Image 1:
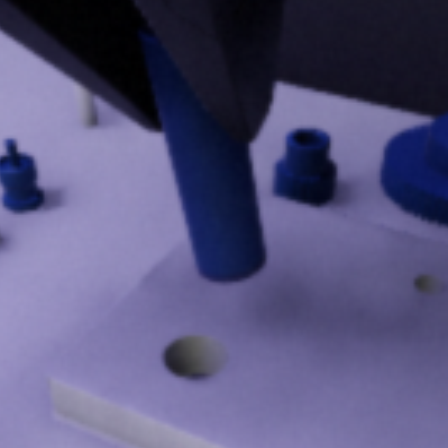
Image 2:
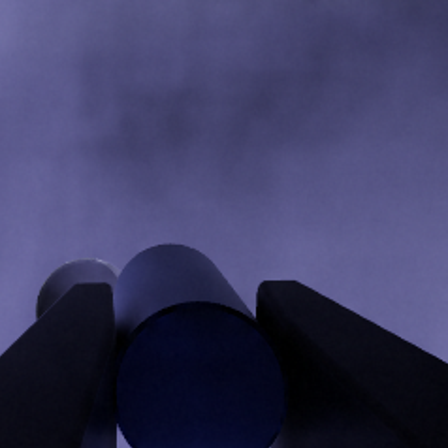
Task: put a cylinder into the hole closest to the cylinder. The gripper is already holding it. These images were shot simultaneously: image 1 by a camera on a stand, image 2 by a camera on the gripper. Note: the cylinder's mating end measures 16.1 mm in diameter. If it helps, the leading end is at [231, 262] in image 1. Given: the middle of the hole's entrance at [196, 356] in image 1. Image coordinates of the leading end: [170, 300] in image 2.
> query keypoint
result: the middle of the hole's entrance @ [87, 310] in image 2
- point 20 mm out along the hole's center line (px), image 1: [192, 291]
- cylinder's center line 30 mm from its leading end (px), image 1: [205, 131]
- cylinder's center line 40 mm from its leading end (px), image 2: [193, 367]
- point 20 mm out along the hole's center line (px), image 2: [102, 322]
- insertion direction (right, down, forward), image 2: [-0.12, 0.13, 0.98]
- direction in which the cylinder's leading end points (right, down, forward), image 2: [0.02, 0.05, 1.00]
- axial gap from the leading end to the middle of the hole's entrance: 28.4 mm
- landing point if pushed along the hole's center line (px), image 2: [137, 287]
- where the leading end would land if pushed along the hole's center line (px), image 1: [232, 358]
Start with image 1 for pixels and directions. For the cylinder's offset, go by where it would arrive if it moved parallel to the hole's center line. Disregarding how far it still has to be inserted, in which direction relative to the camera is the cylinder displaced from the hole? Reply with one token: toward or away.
toward
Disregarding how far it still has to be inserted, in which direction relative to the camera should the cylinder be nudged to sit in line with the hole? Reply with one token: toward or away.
away
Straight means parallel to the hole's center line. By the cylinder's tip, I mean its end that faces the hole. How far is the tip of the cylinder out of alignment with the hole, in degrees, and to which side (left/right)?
9 degrees, right
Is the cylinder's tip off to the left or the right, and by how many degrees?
The right, 9°
